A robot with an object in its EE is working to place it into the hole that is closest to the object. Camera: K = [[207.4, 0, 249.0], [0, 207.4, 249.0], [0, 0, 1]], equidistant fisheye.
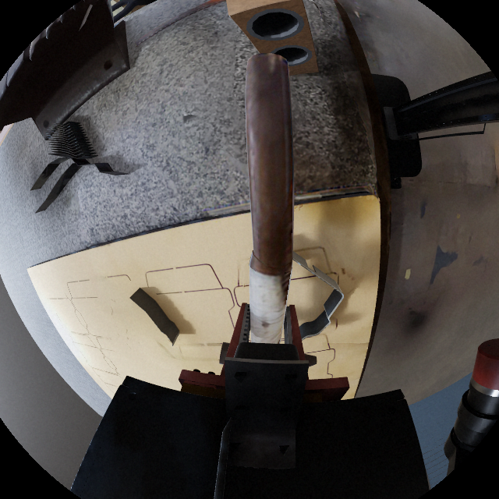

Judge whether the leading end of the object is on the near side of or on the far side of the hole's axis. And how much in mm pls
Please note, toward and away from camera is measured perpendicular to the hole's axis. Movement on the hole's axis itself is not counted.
Far side, 9 mm
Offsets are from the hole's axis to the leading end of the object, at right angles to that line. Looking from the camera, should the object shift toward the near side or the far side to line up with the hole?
Near side
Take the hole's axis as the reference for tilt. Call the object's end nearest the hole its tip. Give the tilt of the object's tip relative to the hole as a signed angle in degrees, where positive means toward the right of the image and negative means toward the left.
+6°
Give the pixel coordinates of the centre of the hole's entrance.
(275, 25)
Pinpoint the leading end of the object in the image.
(267, 62)
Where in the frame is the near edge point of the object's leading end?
(264, 52)
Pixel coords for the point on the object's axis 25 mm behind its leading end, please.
(268, 94)
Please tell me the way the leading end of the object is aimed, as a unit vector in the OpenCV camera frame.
[-0.01, -0.94, -0.34]
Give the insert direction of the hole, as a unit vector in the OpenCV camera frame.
[-0.12, -0.94, -0.33]
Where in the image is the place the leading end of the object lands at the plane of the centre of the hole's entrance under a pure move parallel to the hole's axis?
(262, 35)
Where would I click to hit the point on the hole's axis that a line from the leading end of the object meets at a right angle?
(282, 53)
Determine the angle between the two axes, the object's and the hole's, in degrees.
6 degrees
